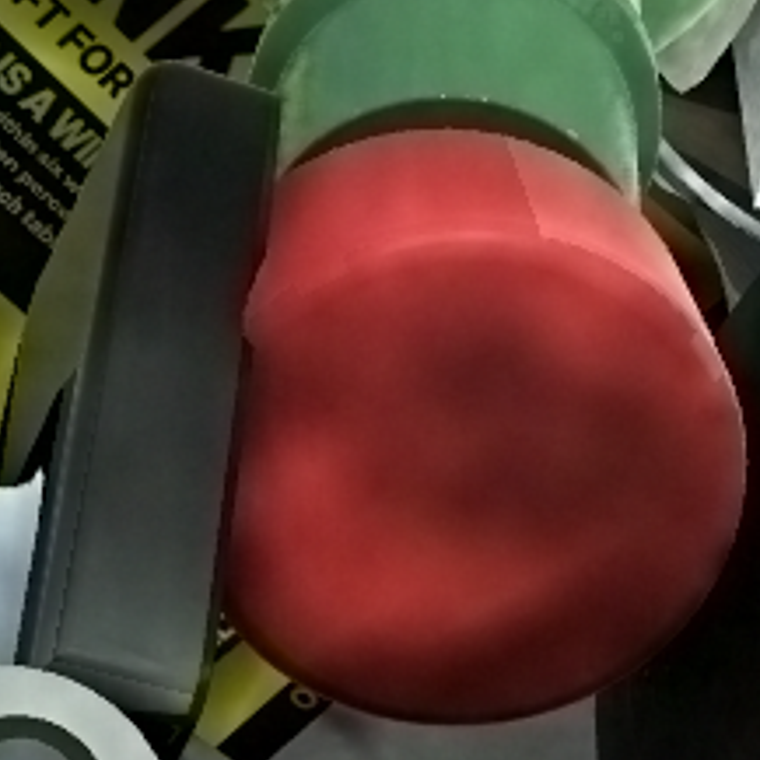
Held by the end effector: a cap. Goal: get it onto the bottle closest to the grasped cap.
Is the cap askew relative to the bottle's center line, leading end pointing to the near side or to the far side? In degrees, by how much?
far side, 5°
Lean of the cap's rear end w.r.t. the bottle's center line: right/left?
right
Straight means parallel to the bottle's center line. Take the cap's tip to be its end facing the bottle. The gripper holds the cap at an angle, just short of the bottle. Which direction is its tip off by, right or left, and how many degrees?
Left, 7 degrees
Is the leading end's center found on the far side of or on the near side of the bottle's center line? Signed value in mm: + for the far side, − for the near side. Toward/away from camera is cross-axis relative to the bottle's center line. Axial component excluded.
-0.3
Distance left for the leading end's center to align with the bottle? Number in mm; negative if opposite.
-0.3
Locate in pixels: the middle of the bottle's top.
[445, 276]
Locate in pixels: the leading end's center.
[437, 371]
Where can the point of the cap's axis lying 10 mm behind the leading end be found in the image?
[459, 464]
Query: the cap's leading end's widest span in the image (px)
525 px
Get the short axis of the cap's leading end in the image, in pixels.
467 px
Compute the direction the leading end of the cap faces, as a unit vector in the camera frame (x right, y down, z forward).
[-0.09, -0.37, 0.92]
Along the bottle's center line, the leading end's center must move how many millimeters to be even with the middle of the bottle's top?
10.3 mm
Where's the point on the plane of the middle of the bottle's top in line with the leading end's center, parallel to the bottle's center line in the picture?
[439, 271]
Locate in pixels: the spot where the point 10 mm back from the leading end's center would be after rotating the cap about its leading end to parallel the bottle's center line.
[434, 481]
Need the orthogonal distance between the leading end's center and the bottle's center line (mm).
0.4 mm
